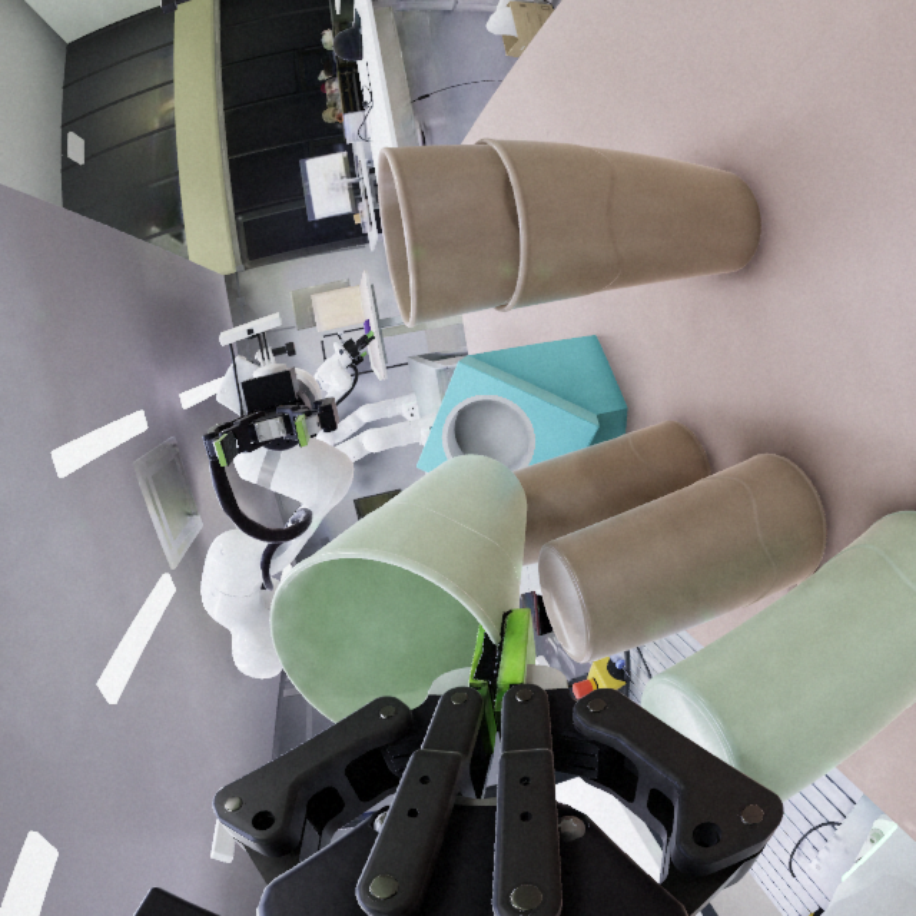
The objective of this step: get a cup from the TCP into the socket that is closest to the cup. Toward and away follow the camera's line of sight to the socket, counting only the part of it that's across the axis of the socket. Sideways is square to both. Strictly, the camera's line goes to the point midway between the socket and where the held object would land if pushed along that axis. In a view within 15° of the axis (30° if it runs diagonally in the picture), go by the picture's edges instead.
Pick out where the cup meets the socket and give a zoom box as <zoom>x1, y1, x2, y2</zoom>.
<zoom>220, 390, 690, 860</zoom>
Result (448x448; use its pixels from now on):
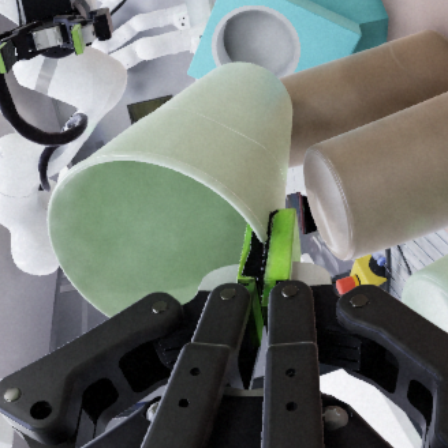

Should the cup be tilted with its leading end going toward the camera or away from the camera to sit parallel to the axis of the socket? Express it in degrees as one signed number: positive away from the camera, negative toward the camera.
-3

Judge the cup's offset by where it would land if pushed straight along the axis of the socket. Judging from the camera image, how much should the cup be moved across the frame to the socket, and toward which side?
11.4 mm toward the left

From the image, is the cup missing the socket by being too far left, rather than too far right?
No

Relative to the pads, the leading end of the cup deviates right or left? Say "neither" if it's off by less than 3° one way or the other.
Right
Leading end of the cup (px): (242, 109)
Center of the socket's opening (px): (255, 48)
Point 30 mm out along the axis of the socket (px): (249, 59)
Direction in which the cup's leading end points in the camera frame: [0.23, -0.26, 0.94]

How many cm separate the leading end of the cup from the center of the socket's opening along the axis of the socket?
Hard to tell at this size: probably 8.70 to 12.90 cm. A closer look would settle it.
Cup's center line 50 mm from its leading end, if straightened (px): (226, 146)
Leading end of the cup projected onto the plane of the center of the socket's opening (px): (266, 55)
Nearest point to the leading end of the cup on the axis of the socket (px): (228, 100)
